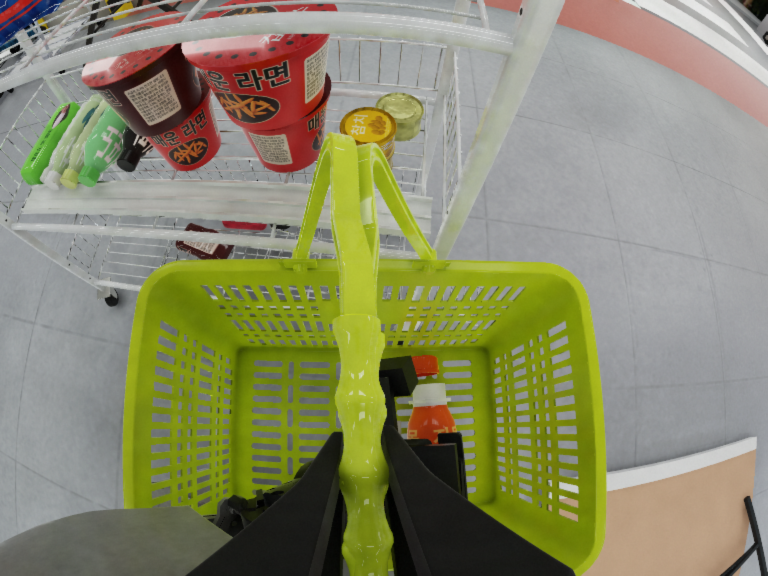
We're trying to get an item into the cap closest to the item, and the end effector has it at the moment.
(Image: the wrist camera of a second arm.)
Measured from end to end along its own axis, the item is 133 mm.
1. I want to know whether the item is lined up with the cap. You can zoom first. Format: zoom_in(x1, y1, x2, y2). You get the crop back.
zoom_in(370, 340, 480, 450)
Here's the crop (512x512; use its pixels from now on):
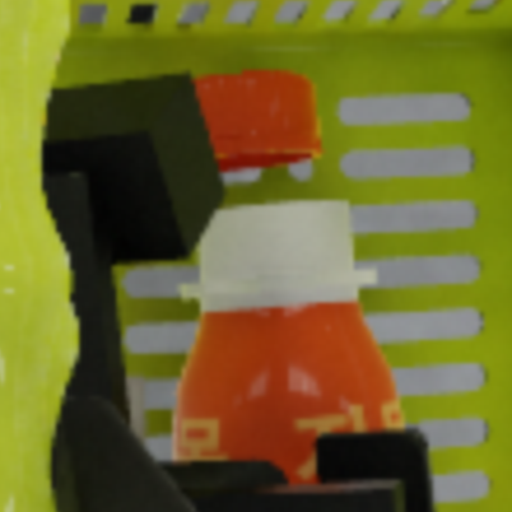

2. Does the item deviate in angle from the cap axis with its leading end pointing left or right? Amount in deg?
1 deg right

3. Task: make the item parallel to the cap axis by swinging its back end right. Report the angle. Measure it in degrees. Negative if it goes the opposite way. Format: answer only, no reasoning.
+1
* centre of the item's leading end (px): [272, 208]
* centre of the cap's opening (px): [236, 162]
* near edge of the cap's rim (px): [234, 154]
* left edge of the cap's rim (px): [157, 169]
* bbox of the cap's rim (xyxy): [157, 151, 314, 173]
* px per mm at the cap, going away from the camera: 0.4
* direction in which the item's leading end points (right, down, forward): [-0.05, -0.94, 0.33]
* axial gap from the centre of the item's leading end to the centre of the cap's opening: 11.7 mm
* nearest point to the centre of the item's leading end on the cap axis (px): [240, 213]
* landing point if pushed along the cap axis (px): [267, 157]
